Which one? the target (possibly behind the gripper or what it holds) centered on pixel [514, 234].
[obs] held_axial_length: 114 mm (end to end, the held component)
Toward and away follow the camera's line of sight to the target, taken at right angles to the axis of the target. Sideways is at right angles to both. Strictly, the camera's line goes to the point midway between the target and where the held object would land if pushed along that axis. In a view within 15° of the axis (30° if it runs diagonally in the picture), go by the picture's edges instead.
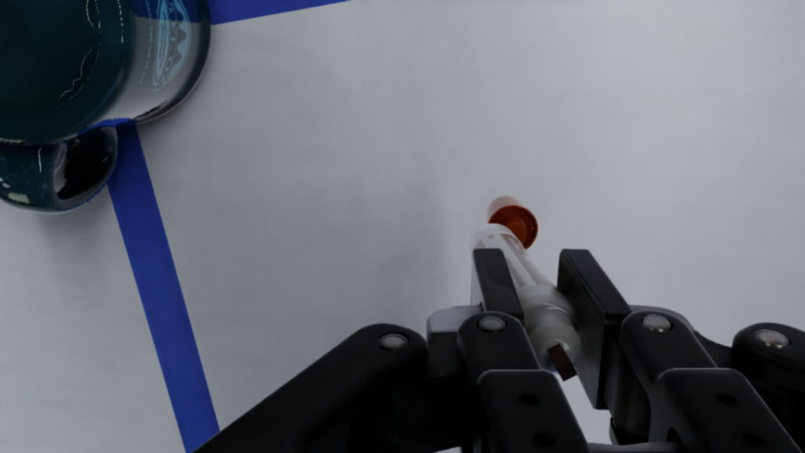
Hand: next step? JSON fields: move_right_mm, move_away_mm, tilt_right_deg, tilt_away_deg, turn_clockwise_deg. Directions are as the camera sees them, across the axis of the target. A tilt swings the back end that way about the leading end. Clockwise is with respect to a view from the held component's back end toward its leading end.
{"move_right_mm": 8.9, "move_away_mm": -1.2, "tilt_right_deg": -4, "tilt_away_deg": 4, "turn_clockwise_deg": 0}
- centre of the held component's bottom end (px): x=492, y=248
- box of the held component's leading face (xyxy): [467, 223, 517, 272]
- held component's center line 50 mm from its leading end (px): x=515, y=285
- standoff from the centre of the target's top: 2.4 mm
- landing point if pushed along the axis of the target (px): x=491, y=245
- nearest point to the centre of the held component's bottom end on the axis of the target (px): x=515, y=236
